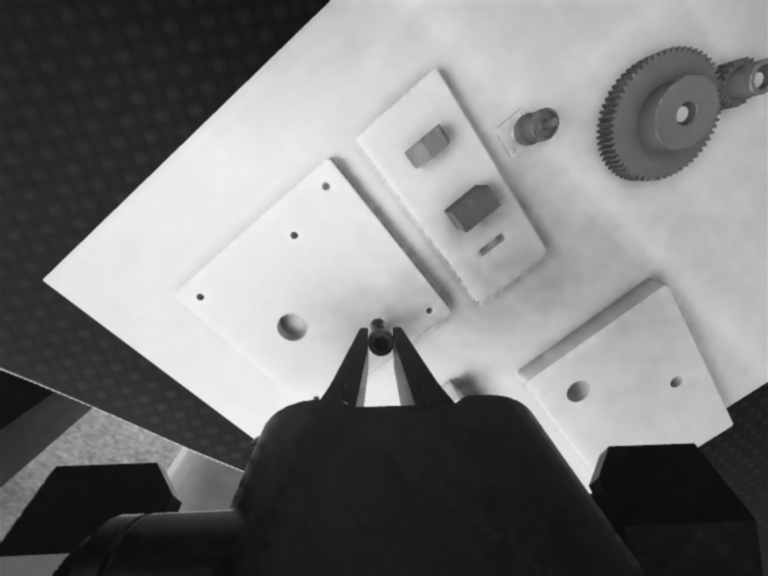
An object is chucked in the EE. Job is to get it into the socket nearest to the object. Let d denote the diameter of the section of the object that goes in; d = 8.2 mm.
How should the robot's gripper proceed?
Swing the object's tail end 16 degrees farther from the camera, pivoting on its leading end. Move the object 3 mm closer to the camera. Then slide it straight in.

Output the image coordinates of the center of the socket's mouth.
[377, 325]

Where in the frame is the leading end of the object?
[379, 332]

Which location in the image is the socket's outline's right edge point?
[385, 323]

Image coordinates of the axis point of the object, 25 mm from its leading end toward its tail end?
[381, 342]

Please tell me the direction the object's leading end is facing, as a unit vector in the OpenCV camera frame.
[-0.04, -0.05, 1.00]

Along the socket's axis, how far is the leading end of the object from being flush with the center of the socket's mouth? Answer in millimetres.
4 mm

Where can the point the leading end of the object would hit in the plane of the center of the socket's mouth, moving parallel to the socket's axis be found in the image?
[378, 329]

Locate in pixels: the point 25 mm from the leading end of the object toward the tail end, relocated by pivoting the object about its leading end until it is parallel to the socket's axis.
[384, 354]
